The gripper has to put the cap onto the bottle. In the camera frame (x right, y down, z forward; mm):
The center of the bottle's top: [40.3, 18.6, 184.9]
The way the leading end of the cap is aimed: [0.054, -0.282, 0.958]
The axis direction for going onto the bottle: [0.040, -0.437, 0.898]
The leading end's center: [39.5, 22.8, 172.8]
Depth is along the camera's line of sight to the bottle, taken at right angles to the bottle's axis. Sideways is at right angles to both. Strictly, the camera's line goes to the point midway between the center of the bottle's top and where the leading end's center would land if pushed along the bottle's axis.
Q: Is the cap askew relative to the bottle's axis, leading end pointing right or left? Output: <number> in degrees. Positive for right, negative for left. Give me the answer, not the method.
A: -2
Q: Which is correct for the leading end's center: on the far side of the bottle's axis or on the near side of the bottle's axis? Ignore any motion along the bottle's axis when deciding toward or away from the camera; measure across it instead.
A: Near side
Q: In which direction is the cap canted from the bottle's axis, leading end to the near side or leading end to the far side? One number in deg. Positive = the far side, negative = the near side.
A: 9
